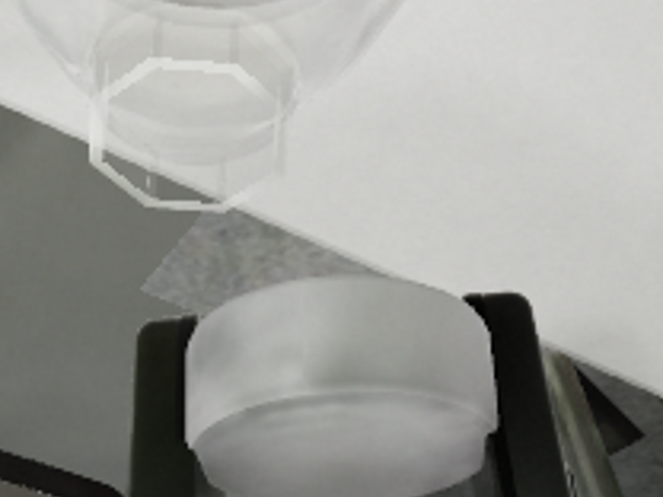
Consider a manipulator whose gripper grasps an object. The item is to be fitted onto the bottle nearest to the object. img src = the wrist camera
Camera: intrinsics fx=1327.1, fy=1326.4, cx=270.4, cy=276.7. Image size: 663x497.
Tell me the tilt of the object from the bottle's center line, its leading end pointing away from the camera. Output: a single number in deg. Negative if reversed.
-12.4

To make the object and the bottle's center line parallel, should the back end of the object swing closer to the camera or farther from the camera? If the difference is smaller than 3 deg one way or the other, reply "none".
closer

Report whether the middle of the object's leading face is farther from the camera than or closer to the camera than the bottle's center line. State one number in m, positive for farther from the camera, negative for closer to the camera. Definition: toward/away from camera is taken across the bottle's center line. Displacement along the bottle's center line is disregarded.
0.0003
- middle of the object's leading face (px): (337, 344)
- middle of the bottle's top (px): (191, 139)
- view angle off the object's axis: 63.6 deg
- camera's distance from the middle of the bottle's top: 15.0 cm
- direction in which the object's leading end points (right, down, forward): [-0.03, -0.87, 0.49]
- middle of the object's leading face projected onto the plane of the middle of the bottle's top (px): (330, 144)
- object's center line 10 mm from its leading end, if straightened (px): (339, 427)
